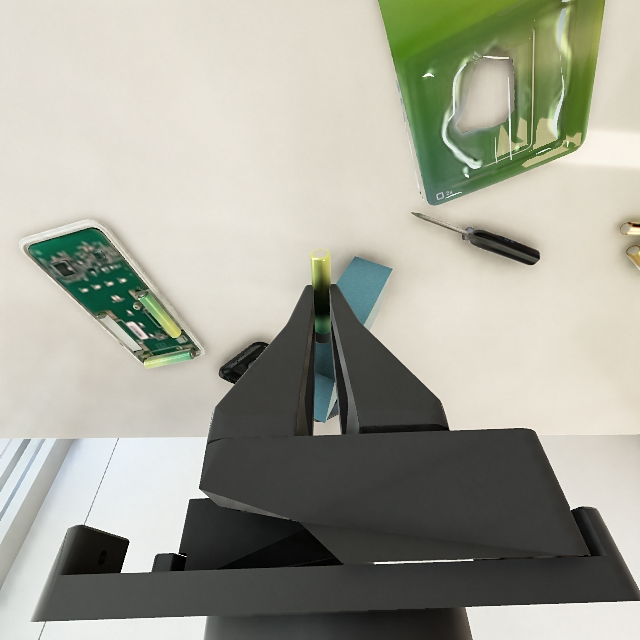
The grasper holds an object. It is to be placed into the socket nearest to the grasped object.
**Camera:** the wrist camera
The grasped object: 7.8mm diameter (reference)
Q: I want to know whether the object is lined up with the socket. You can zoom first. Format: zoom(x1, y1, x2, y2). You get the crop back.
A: zoom(260, 280, 360, 380)
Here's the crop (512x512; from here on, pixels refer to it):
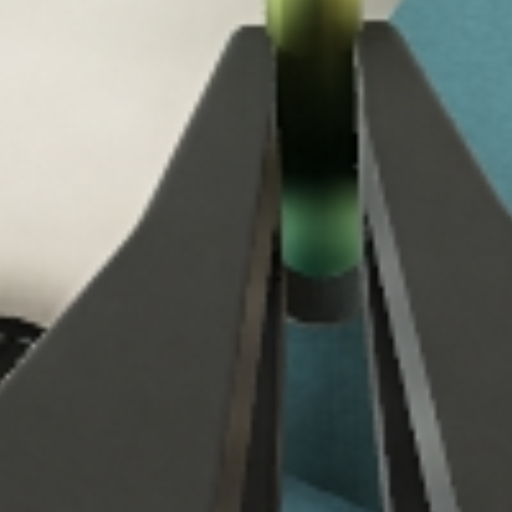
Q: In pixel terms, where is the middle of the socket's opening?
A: [315, 286]
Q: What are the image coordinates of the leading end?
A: [322, 255]
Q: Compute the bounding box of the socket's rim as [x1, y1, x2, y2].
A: [265, 250, 365, 323]
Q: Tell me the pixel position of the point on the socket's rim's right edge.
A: [365, 294]
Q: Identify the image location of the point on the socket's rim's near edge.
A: [309, 323]
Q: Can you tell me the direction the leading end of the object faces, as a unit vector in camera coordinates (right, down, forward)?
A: [0.03, 0.72, 0.70]
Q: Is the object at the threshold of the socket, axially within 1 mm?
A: no
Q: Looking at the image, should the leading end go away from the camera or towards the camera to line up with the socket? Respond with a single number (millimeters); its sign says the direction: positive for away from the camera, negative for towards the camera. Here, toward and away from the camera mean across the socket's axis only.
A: 2.2
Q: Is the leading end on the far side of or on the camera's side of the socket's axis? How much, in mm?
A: camera's side, 2.2 mm
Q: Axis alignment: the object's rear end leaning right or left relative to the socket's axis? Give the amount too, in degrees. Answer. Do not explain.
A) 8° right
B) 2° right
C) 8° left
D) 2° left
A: C
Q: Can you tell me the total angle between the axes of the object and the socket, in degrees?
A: 8°
